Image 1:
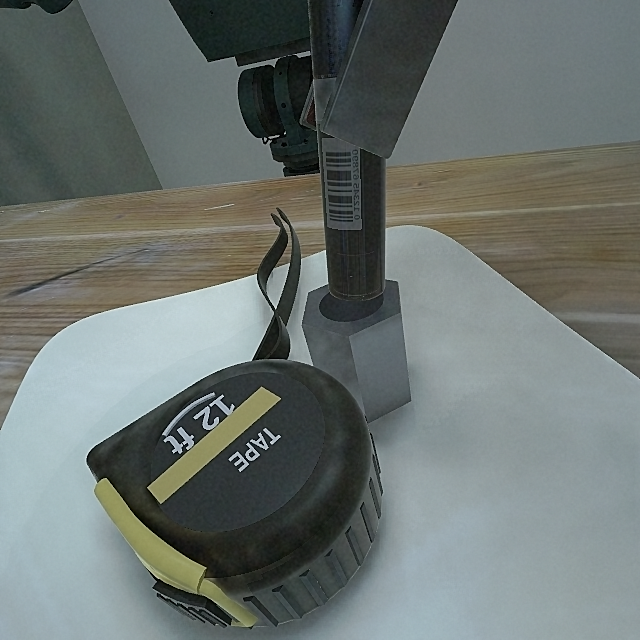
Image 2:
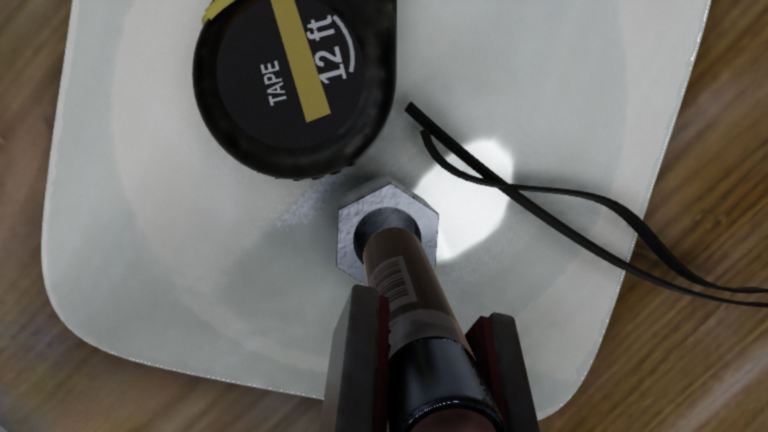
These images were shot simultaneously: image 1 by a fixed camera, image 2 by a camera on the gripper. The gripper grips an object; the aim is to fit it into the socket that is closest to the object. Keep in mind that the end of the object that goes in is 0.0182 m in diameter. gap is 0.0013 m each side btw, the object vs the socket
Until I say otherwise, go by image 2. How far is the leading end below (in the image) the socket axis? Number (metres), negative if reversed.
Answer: 0.0035
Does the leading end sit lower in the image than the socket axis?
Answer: yes
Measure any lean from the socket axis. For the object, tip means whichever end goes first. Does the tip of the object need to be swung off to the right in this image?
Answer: Yes.
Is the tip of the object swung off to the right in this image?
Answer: No.
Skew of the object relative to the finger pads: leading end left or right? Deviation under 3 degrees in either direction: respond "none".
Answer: none
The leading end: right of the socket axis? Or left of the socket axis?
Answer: right
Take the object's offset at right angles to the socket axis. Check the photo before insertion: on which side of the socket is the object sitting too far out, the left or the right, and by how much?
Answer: The right, 1.5 mm
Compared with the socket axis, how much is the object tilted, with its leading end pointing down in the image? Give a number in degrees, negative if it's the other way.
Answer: -10
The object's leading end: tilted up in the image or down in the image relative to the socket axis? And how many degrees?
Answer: 10 degrees up
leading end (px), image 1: (356, 290)
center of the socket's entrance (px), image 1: (350, 301)
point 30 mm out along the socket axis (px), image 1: (333, 214)
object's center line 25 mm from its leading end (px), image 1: (354, 213)
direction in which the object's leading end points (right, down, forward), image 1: [0.07, 0.87, 0.48]
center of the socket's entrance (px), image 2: (387, 240)
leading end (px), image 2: (392, 253)
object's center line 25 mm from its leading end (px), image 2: (404, 292)
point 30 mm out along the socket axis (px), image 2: (394, 266)
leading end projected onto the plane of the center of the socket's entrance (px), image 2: (392, 252)
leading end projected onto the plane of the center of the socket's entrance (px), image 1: (357, 295)
